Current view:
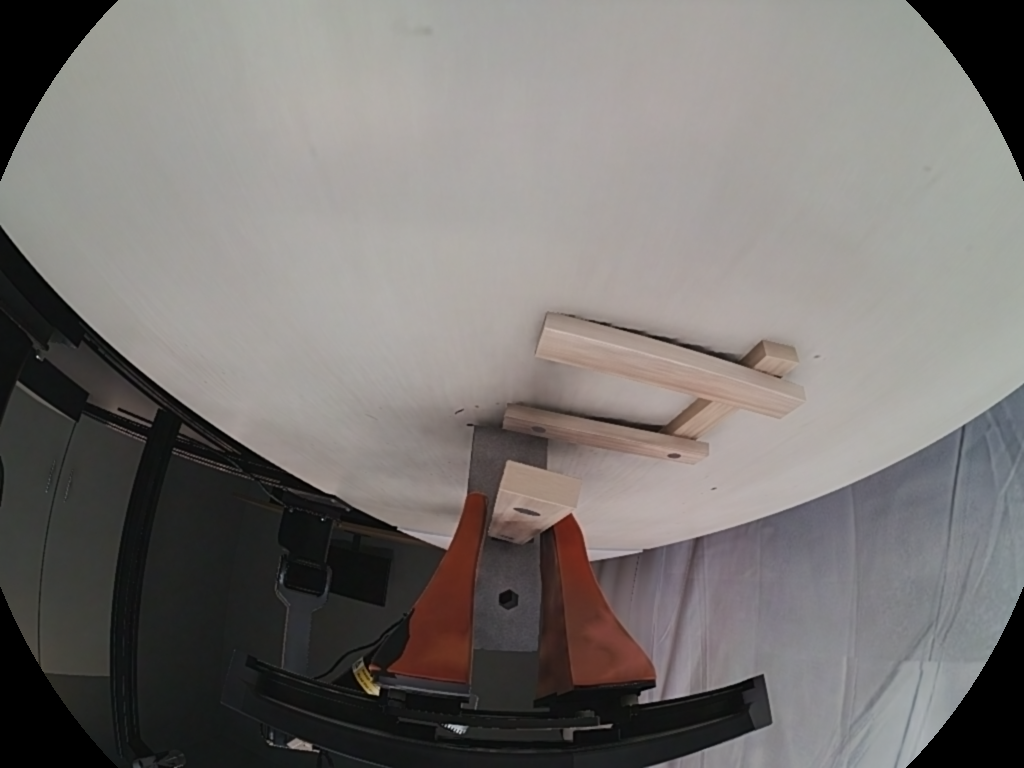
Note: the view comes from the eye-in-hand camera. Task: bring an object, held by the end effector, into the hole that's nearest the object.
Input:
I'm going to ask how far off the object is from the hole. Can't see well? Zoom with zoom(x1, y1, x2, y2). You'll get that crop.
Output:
zoom(460, 470, 560, 570)
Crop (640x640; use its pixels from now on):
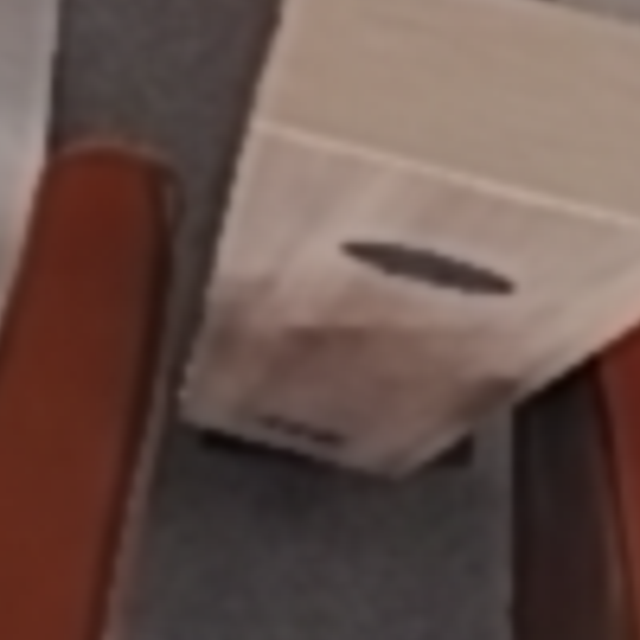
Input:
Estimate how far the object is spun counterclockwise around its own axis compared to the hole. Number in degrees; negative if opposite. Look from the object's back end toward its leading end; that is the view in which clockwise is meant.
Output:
-11
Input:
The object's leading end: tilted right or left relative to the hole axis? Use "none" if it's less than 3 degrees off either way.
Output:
none
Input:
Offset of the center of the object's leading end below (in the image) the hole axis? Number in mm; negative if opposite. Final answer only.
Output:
+1.3
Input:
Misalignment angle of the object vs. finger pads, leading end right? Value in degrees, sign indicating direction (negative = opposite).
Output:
0
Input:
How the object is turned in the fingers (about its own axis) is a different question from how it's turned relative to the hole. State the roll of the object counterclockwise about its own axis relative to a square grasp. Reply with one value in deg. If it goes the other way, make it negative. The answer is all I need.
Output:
-11
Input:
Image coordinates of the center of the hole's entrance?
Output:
[341, 393]
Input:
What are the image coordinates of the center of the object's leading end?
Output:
[299, 405]
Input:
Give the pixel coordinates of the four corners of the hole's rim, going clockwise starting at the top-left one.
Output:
[211, 315], [479, 335], [471, 469], [200, 450]
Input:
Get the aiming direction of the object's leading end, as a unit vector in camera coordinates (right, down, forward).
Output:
[-0.08, 0.47, 0.88]
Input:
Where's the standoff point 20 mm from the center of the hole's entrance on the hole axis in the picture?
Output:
[369, 367]
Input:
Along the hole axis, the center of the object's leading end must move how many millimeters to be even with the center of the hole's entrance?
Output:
Hard to tell from nearly end-on: probably 0 to 21 mm. A look from the side would help.
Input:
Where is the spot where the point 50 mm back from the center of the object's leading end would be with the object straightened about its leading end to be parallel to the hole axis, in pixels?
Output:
[371, 329]
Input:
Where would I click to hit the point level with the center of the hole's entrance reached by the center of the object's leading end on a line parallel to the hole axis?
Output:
[295, 409]
